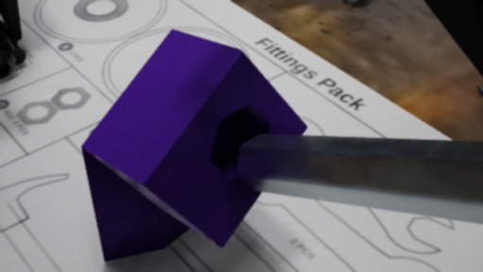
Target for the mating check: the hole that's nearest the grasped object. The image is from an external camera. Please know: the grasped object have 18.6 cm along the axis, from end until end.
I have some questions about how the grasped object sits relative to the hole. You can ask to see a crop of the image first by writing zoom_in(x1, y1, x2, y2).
zoom_in(150, 22, 400, 272)
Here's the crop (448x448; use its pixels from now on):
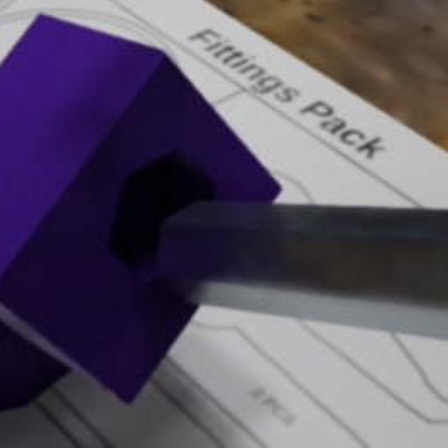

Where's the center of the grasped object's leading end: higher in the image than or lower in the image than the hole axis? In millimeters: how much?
Lower, 3.5 mm

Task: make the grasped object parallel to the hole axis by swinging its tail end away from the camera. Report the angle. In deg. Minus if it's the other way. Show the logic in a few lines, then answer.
If it were straight, the grasped object would be seen about 45° from end-on
It's seen about 36° from end-on
Its tail end leans 45 - 36 = 9° towards the camera, so its leading end points away from the camera
=> 9

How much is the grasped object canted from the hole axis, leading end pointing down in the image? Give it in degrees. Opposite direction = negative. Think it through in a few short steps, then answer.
Leading end at (194, 251)
50 mm back along its center line: (397, 270)
If it were straight, that would be at (408, 353)
The difference has a component of 70.3 px up in the image
At about 6.83 px/mm, that's 70.3 / 6.83 = 10.3 mm
Its tail end leans asin(10.3 / 50) = 12° that way, so its leading end points down in the image
=> 12

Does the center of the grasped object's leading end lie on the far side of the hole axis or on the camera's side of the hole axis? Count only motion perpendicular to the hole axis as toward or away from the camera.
Far side

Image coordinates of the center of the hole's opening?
(163, 215)

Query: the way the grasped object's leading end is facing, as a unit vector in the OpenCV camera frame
[-0.57, -0.02, 0.82]

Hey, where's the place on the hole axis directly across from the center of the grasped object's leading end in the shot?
(180, 223)

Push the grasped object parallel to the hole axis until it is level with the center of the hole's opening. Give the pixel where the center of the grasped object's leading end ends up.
(178, 244)

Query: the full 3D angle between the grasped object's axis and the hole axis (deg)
15°
